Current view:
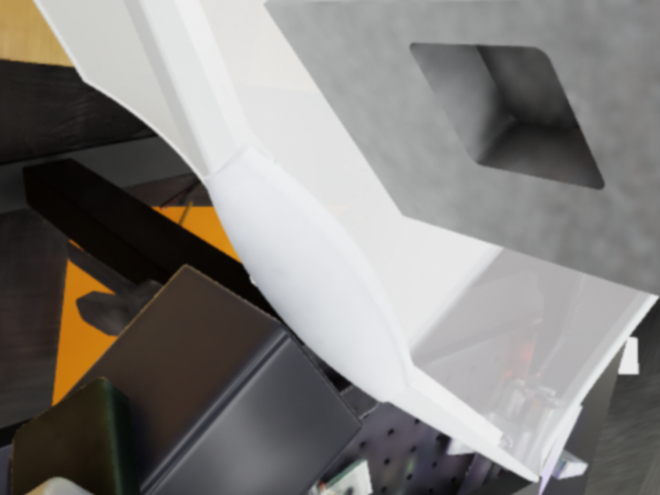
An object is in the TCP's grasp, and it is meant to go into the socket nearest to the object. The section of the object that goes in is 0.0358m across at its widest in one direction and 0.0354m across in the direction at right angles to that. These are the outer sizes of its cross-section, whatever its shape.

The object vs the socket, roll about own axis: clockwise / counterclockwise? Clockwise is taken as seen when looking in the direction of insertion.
Clockwise
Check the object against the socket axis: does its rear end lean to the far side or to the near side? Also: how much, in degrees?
1° to the near side
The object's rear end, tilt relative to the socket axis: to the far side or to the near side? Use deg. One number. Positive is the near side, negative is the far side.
1
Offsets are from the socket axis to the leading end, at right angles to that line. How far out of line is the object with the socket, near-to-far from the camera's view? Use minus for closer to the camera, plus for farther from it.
+1.8 mm
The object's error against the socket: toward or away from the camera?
Away
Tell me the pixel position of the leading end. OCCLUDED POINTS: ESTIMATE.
(273,342)
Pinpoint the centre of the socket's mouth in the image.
(503,114)
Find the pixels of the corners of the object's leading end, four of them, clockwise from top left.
(181,259), (286,324), (369,429), (264,356)
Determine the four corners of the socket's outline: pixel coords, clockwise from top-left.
(405,42), (544,47), (608,192), (473,163)
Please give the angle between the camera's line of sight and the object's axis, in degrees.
81
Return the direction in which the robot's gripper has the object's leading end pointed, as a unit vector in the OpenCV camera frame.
[0.68, -0.72, 0.13]
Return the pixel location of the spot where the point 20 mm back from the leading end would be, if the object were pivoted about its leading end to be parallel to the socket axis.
(205,417)
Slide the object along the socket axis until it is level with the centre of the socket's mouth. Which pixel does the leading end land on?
(488,107)
